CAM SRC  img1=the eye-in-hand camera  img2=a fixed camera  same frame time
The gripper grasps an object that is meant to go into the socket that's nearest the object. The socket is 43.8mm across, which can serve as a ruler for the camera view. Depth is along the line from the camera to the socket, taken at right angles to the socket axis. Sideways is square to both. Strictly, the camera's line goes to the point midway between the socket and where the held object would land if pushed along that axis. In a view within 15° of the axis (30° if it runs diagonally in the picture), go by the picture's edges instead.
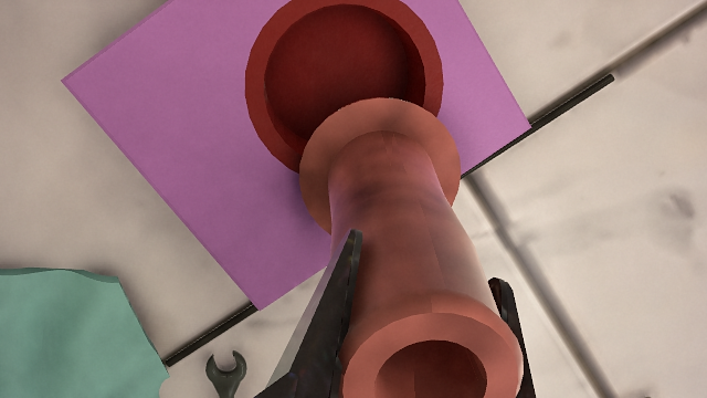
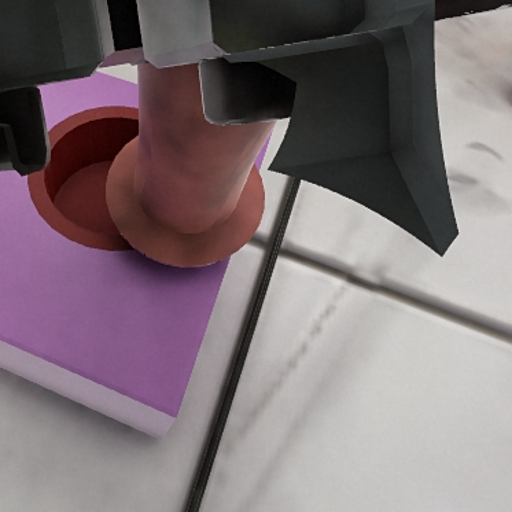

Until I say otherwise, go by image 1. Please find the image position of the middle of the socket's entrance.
(345, 89)

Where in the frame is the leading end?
(379, 173)

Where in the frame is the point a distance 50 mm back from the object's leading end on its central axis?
(401, 265)

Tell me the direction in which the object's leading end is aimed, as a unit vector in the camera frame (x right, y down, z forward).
[-0.05, -0.40, 0.91]

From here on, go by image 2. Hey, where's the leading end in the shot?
(183, 195)

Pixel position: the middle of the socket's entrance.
(116, 171)

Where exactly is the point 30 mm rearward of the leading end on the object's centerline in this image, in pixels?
(199, 133)

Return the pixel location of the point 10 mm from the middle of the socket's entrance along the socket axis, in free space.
(117, 151)

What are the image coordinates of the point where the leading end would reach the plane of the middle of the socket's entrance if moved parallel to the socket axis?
(180, 210)

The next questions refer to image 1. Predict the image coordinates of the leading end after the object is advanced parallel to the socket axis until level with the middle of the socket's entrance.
(374, 164)

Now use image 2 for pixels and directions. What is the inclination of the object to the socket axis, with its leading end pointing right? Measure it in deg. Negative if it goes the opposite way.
0

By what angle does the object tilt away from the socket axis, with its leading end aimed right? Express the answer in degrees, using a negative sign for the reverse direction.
0

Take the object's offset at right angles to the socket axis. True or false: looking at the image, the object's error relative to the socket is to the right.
True

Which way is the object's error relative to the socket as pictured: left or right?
Right

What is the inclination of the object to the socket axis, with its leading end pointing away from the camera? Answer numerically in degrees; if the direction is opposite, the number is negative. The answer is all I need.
6

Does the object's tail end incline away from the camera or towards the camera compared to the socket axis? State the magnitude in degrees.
Towards, 6 degrees

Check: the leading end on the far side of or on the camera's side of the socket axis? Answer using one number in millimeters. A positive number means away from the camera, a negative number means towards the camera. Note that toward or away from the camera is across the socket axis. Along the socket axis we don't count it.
-11.2

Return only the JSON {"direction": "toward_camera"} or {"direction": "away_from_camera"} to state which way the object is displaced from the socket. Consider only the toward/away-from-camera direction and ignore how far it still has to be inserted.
{"direction": "toward_camera"}

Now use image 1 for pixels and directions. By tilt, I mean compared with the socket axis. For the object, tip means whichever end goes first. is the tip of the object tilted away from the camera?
no
